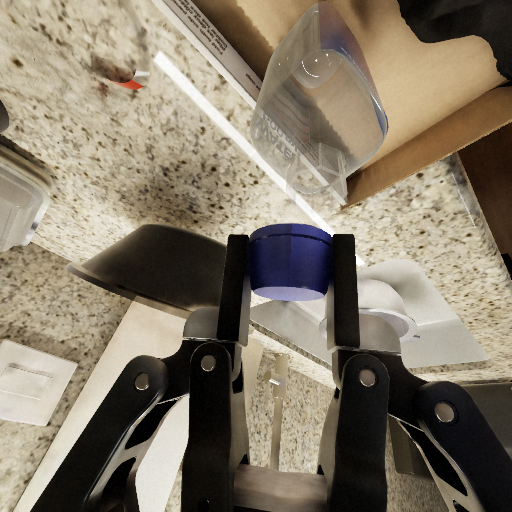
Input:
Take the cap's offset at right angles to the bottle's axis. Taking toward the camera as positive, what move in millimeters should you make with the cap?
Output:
2 mm

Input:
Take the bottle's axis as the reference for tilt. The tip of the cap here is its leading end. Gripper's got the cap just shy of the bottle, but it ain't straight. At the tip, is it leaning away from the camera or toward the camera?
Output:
Toward

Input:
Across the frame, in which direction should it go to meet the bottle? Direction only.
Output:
right

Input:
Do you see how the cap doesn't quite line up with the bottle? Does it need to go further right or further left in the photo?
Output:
It needs to go further right.

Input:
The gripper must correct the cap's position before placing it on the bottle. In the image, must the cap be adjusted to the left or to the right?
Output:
To the right
